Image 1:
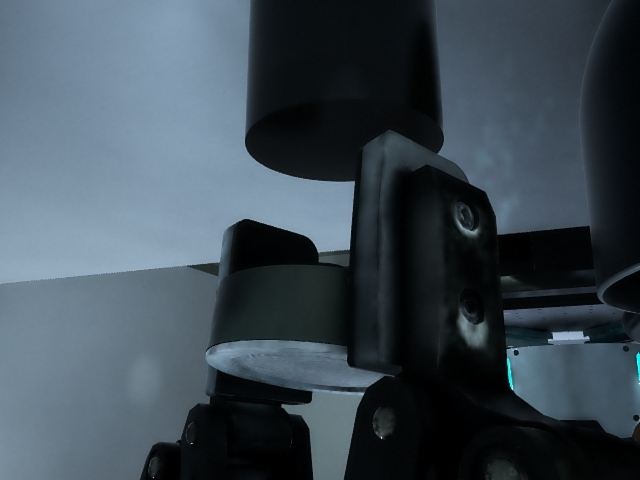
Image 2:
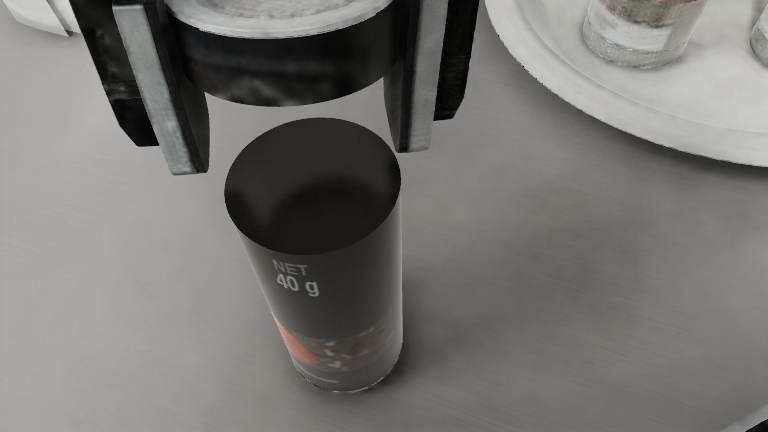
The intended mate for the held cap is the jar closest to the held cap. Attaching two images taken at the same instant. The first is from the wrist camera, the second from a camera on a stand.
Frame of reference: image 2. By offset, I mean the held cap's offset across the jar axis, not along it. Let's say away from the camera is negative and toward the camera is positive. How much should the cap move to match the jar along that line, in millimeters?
+5 mm
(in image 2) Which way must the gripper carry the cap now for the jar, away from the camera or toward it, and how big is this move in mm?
Toward the camera, 5 mm.
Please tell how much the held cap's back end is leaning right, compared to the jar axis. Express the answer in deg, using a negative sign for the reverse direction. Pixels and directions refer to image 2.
+4
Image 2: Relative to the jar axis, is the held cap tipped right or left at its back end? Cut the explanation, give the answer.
right
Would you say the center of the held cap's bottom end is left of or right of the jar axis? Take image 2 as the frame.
right
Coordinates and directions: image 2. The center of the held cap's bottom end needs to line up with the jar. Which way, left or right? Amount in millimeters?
left, 1 mm
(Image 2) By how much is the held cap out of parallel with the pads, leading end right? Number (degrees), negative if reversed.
+1
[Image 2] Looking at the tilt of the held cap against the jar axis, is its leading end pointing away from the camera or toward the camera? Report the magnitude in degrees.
toward, 10°
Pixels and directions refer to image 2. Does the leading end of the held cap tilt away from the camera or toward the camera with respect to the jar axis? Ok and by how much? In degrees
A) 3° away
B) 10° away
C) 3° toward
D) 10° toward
D
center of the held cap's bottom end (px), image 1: x=327, y=304
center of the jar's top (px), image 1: x=343, y=147
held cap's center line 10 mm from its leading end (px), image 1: x=321, y=359
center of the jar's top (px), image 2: x=312, y=180
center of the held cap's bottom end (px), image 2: x=292, y=46
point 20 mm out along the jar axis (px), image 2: x=299, y=116
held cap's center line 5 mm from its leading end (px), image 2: x=289, y=20
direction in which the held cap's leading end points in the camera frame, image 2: [0.01, 0.72, 0.70]
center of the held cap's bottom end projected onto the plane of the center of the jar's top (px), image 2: x=315, y=162
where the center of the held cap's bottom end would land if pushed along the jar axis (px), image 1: x=327, y=139
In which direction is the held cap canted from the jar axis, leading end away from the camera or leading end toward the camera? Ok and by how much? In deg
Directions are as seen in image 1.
away, 9°
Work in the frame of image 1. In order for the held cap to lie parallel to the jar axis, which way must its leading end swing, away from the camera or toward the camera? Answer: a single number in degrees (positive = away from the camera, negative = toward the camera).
-9
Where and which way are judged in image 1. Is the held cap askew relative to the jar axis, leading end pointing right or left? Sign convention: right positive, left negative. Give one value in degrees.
+6
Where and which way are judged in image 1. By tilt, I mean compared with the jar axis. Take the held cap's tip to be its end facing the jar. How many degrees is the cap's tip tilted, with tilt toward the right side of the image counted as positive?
6°
